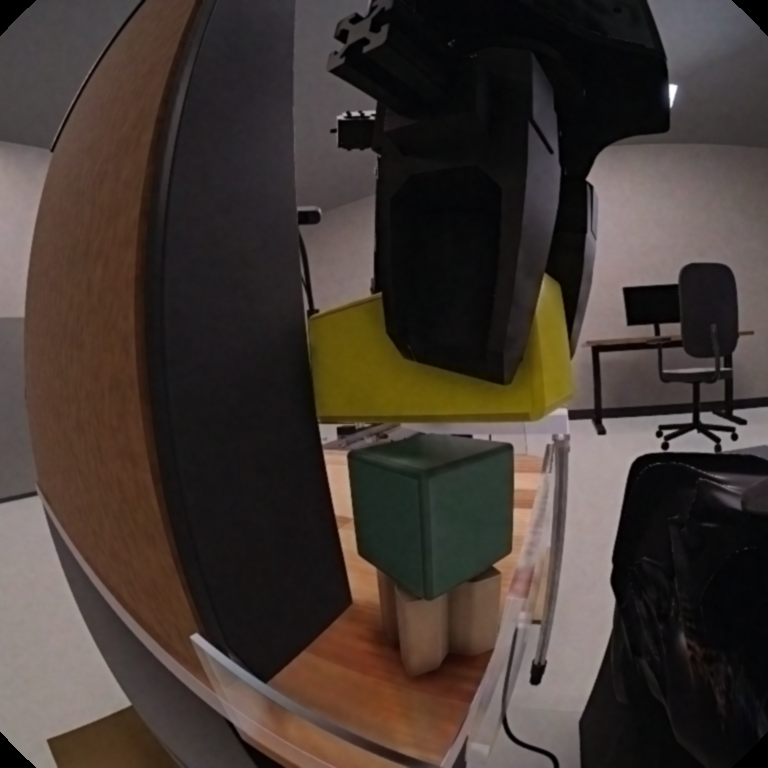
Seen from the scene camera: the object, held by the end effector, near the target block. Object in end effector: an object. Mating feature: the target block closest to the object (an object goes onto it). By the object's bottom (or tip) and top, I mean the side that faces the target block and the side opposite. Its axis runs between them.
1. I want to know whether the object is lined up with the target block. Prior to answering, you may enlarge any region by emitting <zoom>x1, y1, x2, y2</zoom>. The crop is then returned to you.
<zoom>200, 190, 630, 620</zoom>
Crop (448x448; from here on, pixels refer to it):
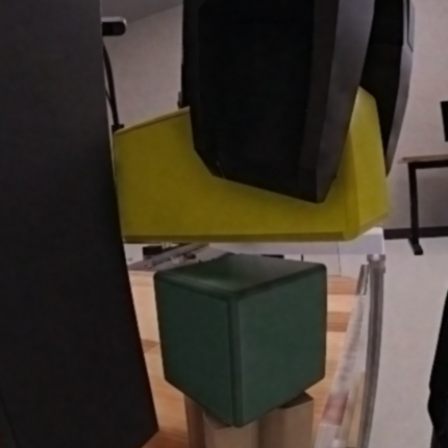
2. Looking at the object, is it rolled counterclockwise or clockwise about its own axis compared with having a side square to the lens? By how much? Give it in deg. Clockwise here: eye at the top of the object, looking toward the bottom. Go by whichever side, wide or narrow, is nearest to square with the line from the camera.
33° clockwise
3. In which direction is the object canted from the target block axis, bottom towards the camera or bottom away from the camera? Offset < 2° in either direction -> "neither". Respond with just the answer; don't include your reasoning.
neither
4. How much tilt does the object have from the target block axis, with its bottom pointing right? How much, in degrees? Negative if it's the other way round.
1
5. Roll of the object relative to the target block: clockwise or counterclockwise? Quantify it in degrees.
14° counterclockwise
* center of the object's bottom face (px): [248, 234]
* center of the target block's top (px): [238, 268]
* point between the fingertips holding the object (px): [311, 181]
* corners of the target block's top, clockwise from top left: [150, 271], [242, 251], [329, 261], [231, 294]
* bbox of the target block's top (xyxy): [150, 251, 329, 294]
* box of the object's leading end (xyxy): [119, 220, 390, 243]
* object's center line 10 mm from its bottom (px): [244, 190]
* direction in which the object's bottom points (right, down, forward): [0.10, 0.99, 0.01]
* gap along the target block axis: 7.2 mm
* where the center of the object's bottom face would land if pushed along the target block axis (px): [250, 264]
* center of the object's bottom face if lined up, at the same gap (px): [236, 236]
